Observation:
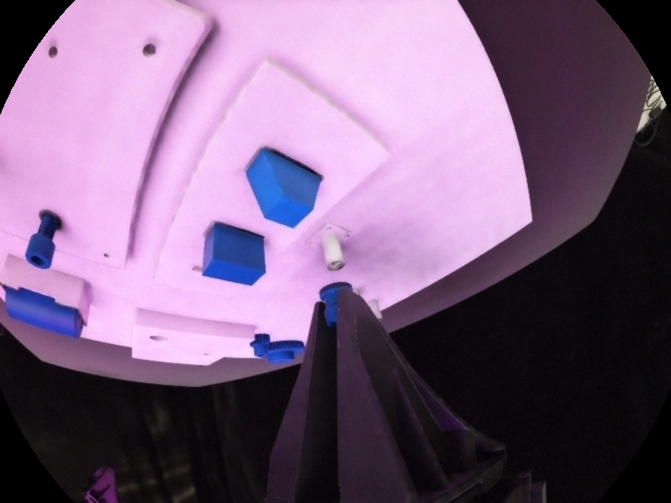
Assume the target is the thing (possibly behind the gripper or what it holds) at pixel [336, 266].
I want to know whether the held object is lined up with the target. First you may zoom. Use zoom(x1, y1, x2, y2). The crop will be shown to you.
zoom(290, 220, 390, 320)
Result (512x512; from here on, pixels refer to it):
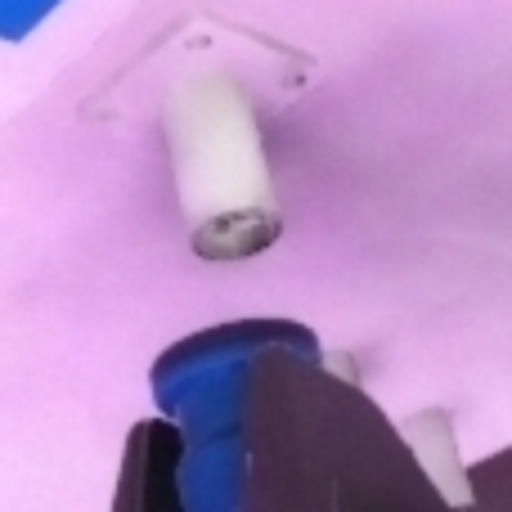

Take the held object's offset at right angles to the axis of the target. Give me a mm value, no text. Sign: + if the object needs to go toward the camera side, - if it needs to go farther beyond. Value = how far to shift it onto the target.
-2.9

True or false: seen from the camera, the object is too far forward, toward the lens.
True

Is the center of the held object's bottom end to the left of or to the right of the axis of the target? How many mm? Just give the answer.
Left, 2.7 mm

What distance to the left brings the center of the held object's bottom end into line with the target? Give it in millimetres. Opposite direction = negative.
-2.7

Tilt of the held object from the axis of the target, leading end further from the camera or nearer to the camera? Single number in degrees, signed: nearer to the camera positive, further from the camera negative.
1

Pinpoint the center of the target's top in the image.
(237, 238)

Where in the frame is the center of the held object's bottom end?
(232, 354)

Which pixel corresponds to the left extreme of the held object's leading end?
(148, 374)

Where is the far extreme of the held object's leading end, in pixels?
(240, 383)

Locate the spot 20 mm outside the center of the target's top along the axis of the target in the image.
(290, 449)

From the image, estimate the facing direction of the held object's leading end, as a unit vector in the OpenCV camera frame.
[-0.21, -0.84, 0.50]

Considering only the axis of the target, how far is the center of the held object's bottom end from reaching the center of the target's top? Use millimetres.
11.8 mm

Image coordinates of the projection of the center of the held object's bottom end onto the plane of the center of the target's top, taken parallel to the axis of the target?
(203, 230)

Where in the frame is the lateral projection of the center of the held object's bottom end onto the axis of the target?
(267, 359)
